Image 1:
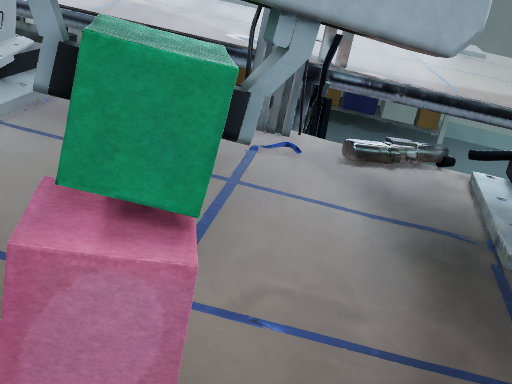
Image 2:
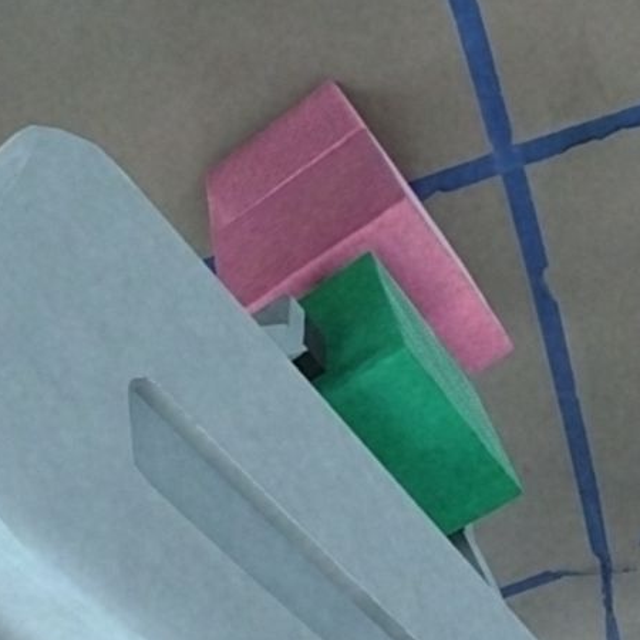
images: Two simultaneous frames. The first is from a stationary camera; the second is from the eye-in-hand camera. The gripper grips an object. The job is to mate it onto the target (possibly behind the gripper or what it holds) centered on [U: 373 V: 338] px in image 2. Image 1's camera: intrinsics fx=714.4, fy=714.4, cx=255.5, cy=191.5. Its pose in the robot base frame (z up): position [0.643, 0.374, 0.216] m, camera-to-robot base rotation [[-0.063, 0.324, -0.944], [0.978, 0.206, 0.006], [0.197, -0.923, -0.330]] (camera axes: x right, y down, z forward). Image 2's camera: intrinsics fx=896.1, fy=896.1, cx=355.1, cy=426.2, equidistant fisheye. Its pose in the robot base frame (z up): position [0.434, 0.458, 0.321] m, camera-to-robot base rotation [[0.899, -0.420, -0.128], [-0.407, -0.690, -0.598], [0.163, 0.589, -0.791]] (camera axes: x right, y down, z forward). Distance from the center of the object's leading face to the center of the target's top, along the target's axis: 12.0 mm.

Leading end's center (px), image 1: (132, 175)
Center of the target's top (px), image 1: (113, 216)
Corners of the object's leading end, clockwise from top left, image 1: (73, 138), (193, 168), (199, 219), (54, 184)
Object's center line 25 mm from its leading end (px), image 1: (150, 108)
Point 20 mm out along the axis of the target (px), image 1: (121, 161)
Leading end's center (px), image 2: (341, 373)
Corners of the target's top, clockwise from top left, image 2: (218, 327), (409, 195), (516, 350), (343, 460)
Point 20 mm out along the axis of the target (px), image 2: (388, 379)
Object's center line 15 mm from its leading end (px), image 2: (346, 403)
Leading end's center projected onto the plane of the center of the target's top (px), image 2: (334, 349)
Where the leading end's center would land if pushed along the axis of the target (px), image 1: (127, 206)
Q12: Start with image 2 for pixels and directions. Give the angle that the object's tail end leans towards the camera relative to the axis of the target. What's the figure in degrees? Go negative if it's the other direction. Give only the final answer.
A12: 6
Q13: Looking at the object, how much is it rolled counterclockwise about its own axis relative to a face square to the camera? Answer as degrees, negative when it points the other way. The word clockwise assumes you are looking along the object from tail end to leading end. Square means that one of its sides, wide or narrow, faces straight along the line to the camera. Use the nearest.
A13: 28
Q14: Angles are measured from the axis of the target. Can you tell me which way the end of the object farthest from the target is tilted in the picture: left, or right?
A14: Left
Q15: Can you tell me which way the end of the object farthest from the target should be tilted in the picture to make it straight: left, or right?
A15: Right
